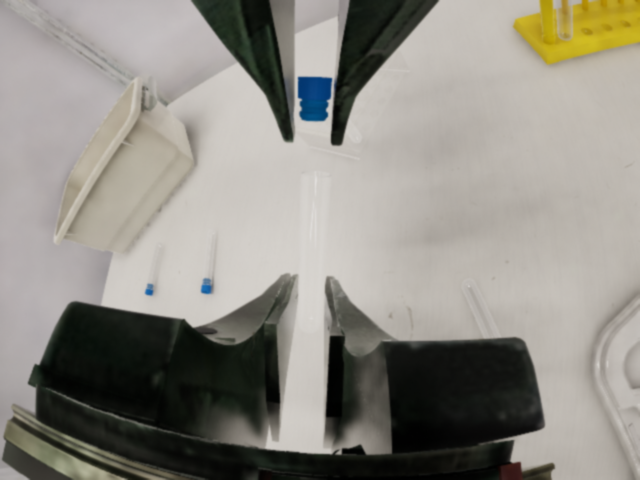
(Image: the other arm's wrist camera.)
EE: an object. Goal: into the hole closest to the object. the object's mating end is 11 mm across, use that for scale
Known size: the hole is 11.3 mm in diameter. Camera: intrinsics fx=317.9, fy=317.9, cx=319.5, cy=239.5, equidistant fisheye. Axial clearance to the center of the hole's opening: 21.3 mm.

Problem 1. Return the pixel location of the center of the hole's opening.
(316, 173)

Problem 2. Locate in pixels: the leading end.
(313, 119)

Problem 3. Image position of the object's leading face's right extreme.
(327, 120)

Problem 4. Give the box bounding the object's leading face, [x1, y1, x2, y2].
[299, 117, 327, 121]

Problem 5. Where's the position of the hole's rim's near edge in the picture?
(316, 176)

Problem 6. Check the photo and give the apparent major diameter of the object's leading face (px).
29 px

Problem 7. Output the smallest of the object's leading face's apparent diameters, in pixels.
4 px

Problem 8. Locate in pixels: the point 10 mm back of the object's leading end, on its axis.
(314, 94)

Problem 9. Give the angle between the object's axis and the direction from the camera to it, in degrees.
82°

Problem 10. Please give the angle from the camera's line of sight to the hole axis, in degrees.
80°

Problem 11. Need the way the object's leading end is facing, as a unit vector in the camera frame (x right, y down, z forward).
[-0.04, 0.87, 0.50]

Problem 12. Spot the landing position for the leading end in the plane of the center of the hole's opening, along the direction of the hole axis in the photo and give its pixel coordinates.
(311, 173)
